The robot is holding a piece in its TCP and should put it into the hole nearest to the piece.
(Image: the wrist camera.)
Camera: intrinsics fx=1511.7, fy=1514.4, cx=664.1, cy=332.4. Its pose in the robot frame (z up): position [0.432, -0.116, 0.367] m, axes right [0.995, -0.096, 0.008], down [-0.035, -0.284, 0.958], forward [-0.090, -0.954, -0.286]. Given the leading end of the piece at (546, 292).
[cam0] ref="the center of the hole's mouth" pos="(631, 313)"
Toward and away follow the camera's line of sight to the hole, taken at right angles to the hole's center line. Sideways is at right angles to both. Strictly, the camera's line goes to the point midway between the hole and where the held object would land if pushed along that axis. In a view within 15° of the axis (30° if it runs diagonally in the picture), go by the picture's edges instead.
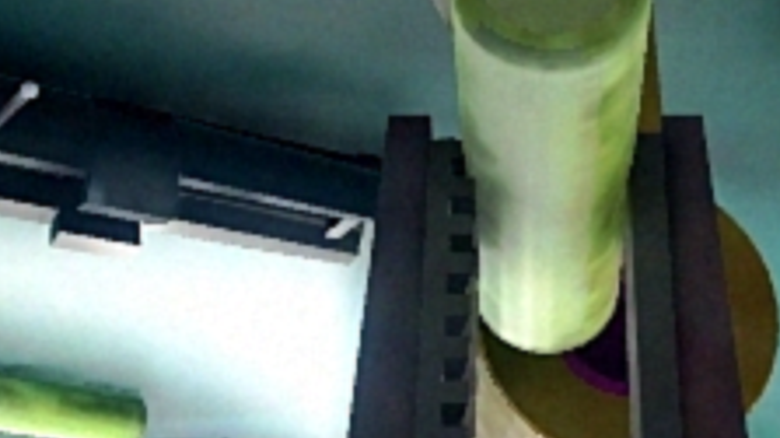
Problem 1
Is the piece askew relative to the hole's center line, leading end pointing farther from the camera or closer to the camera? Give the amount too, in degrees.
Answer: Closer, 5°

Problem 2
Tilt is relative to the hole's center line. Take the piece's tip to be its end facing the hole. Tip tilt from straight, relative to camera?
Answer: 5° toward the camera.

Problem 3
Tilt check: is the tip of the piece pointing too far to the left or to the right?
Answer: right

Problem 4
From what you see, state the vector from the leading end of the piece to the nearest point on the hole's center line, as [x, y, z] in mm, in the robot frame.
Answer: [9.2, -2.7, 0.4]

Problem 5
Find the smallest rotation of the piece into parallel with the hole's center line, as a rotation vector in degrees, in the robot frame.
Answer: [8, -2, -6]

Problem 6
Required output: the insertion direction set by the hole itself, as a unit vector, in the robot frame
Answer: [-0.28, -0.96, 0.00]
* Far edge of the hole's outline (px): (659, 252)
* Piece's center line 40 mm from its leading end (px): (550, 67)
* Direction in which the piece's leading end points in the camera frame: [-0.08, 0.42, 0.91]
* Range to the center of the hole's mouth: 16.0 cm
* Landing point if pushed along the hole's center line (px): (541, 305)
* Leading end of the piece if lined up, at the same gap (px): (638, 300)
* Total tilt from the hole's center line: 10°
